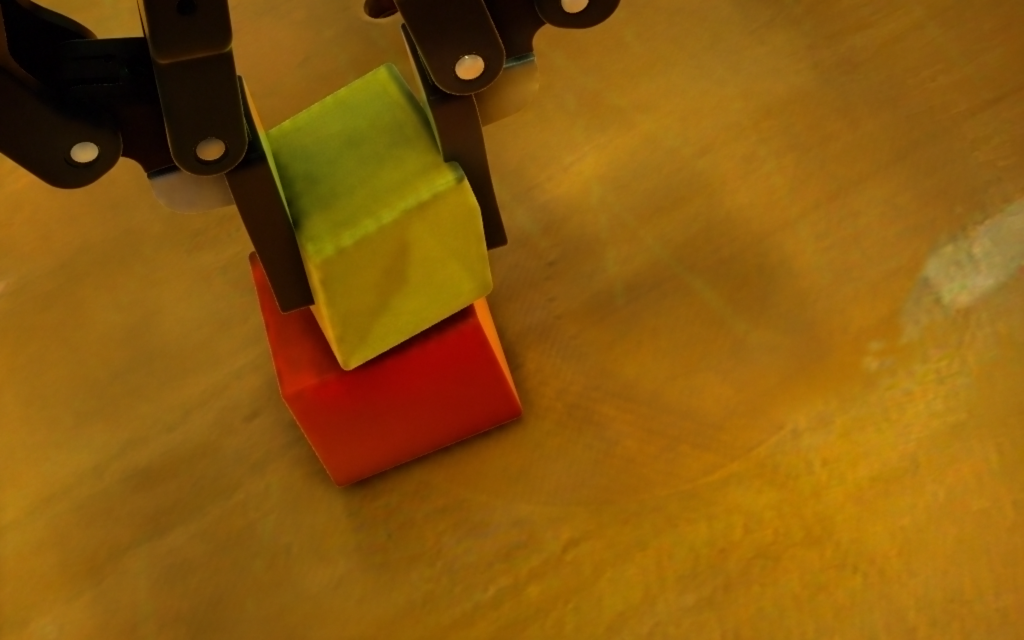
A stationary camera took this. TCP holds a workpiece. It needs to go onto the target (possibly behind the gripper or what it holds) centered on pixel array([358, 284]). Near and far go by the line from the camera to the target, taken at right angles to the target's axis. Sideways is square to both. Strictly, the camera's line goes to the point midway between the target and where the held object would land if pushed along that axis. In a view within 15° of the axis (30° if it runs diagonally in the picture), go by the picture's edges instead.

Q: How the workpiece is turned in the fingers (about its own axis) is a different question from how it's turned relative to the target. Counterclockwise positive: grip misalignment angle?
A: +9°
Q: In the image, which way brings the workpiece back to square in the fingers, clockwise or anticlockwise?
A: clockwise
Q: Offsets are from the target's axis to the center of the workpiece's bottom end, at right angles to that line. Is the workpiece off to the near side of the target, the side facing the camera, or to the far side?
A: near
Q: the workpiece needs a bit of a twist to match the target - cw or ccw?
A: cw
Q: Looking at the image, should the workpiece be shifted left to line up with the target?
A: Yes
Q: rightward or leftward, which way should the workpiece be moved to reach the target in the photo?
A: leftward
